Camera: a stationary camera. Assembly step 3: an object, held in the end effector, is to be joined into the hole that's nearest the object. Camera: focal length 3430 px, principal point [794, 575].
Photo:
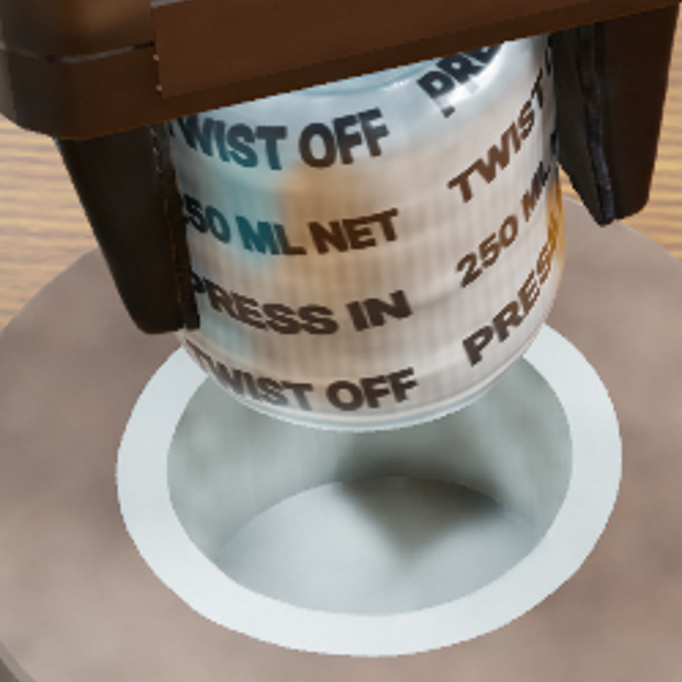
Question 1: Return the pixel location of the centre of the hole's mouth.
[371, 456]

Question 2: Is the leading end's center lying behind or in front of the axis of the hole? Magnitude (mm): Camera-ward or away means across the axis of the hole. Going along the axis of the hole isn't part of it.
6 mm behind

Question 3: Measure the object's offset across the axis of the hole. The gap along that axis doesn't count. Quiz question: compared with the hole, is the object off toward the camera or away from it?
Away from it

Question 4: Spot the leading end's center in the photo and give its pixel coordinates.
[364, 283]

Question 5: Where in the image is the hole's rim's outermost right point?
[574, 443]

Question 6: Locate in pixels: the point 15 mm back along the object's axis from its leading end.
[352, 166]

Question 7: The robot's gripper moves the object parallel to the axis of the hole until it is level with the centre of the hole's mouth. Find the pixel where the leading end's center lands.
[373, 406]

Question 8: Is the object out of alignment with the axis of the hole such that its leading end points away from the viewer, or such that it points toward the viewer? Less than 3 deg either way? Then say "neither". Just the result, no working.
Away

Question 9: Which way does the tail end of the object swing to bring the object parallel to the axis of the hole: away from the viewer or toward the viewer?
Away

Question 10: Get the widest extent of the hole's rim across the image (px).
406

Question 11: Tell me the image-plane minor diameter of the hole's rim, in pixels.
303

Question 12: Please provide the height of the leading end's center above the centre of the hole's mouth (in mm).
15
